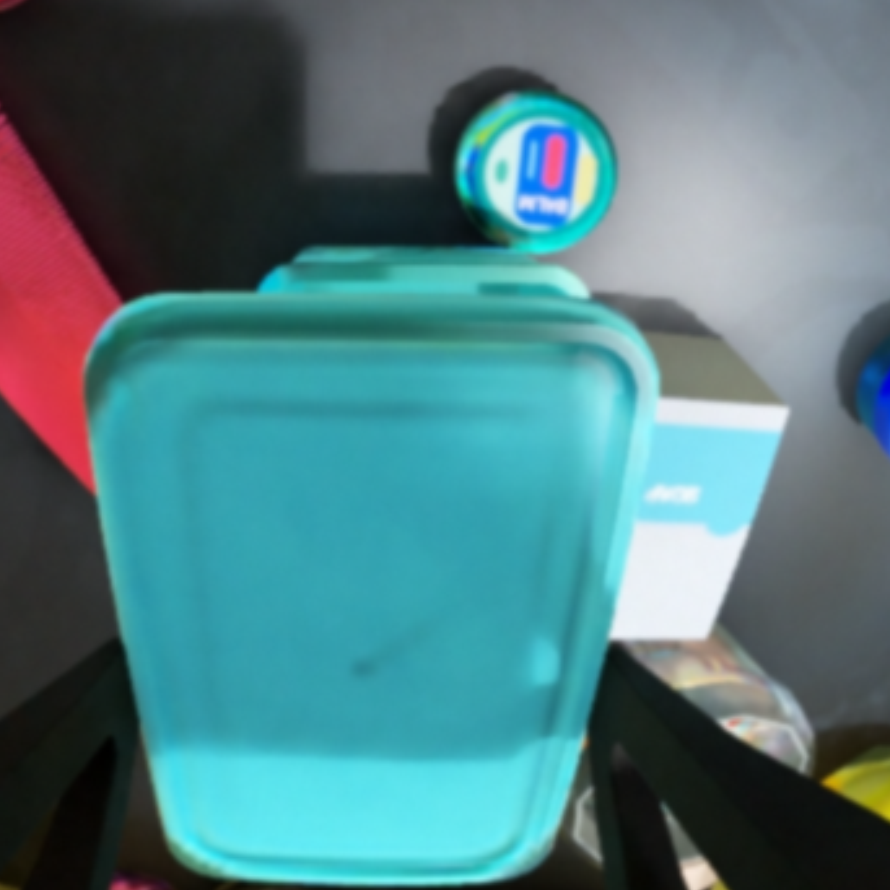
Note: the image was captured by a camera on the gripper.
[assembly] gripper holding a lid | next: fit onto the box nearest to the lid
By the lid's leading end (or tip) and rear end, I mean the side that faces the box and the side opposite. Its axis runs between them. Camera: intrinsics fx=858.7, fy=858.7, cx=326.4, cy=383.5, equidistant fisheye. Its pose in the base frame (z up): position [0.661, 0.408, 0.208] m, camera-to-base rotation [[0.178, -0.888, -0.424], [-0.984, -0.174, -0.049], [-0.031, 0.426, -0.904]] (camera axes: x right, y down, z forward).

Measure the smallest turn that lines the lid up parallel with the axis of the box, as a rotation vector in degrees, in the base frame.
[0, -1, 0]

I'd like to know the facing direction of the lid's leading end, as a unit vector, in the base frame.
[-0.01, -0.01, -1.00]

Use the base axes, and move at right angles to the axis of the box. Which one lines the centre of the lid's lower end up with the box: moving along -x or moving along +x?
-x

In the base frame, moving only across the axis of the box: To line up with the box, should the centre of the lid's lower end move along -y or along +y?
-y

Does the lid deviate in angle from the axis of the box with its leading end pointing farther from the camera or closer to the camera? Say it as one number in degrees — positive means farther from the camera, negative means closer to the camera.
0.7

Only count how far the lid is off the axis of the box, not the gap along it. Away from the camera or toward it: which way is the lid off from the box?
toward

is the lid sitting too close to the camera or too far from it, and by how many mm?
too close to the camera, 17.2 mm

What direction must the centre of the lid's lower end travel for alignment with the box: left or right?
right

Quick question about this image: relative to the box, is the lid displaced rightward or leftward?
It's displaced leftward.

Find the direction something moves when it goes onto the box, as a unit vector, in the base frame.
[0.00, 0.00, -1.00]

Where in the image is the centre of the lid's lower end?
(365, 652)

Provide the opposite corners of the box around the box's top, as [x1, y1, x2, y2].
[248, 262, 599, 677]

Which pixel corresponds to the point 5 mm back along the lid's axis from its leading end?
(365, 675)

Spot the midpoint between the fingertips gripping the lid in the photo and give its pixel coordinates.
(365, 681)

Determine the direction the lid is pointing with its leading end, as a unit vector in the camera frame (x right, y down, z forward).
[0.03, -0.41, 0.91]

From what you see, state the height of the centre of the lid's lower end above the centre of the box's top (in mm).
65.2 mm

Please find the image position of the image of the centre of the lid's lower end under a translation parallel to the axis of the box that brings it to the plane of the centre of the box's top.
(363, 437)

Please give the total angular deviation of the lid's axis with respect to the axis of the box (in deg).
0.7°
